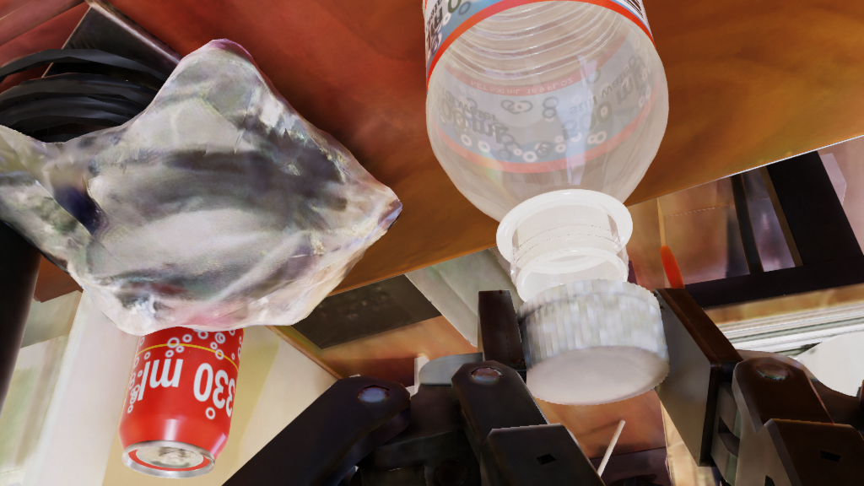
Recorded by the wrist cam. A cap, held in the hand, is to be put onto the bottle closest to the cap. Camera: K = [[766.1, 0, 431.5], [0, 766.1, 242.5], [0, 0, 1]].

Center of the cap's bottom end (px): (585, 314)
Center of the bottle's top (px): (571, 284)
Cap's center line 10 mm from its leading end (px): (592, 357)
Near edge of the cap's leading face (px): (579, 278)
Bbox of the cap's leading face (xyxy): [514, 277, 658, 347]
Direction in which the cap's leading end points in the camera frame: [-0.03, -0.82, 0.57]
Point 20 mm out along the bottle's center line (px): (584, 363)
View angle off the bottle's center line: 58°

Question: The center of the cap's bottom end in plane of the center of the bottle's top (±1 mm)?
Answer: No
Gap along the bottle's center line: 11 mm
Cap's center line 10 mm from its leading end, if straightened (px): (592, 356)
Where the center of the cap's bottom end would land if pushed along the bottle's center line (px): (578, 270)

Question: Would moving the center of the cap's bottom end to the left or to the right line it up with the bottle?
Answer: Left

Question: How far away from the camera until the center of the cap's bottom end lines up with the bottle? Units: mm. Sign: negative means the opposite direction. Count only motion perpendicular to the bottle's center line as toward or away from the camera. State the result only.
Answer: 5

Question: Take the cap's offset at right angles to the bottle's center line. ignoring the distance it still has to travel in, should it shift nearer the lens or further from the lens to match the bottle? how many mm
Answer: further from the lens, 5 mm

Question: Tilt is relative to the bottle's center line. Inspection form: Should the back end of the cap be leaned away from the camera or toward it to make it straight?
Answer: The back end should be leaned 2° toward the camera.

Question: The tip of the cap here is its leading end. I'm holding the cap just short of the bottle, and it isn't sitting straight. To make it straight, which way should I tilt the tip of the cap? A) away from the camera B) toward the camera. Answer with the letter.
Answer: A
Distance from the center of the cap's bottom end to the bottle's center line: 6 mm
